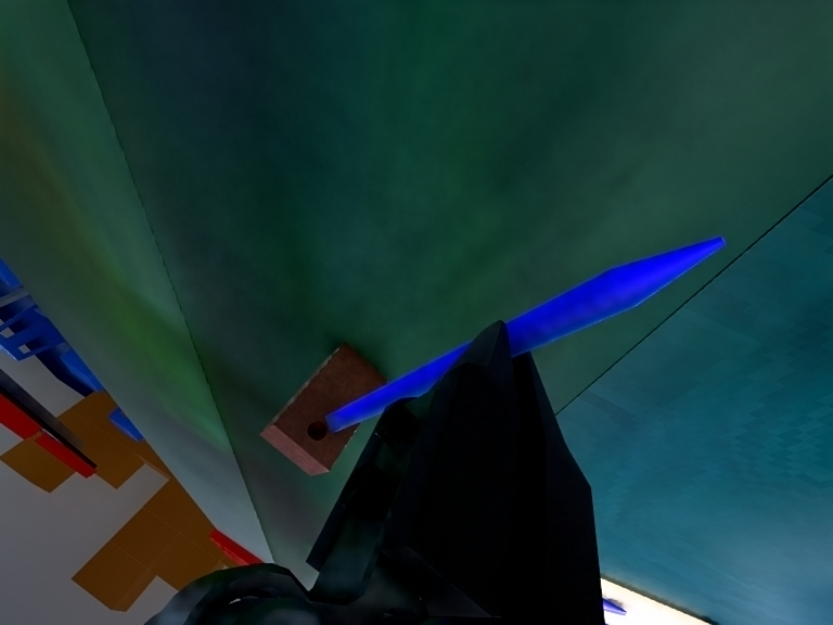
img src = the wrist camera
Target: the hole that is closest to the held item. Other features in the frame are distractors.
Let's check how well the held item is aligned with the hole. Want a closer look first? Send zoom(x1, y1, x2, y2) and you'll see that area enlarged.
zoom(240, 370, 350, 480)
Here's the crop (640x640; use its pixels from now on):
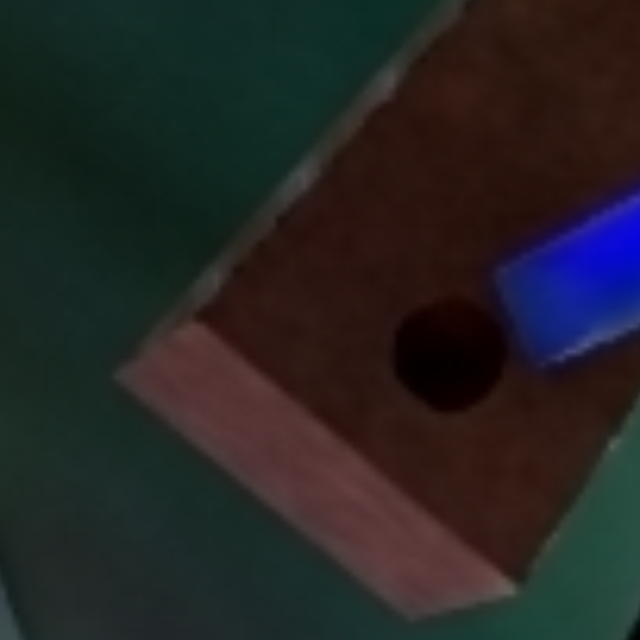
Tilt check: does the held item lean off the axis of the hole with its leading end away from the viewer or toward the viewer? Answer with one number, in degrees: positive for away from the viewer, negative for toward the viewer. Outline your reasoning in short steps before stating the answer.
If it were straight, the held item would be seen about 24° from end-on
It's seen about 25° from end-on
Its back end leans 25 - 24 = 1° away from the viewer, so its leading end points toward the viewer
Final answer: -1
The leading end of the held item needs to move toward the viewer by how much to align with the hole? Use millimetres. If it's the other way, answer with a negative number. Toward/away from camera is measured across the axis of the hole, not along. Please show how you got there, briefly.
Leading end at x=517, y=319, hole at x=450, y=352
Gap along the axis ≈ 8.7 mm
Pushed straight in, it lands at x=476, y=340
Its miss has a component of 28.4 px away from the viewer
Scale that way ≈ 11.96 px/mm
Offset = 28.4 / 11.96 = 2.4 mm
Final answer: 2.4
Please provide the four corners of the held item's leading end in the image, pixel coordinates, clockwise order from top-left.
x=488, y=274, x=502, y=267, x=545, y=364, x=532, y=371
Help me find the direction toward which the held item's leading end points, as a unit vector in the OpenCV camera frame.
[-0.59, 0.42, 0.69]
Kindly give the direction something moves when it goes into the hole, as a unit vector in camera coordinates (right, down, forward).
[-0.57, 0.43, 0.70]
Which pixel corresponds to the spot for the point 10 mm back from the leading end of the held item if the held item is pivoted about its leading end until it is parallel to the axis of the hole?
x=568, y=293
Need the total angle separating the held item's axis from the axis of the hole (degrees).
1
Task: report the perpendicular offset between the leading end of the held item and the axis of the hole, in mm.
2.4
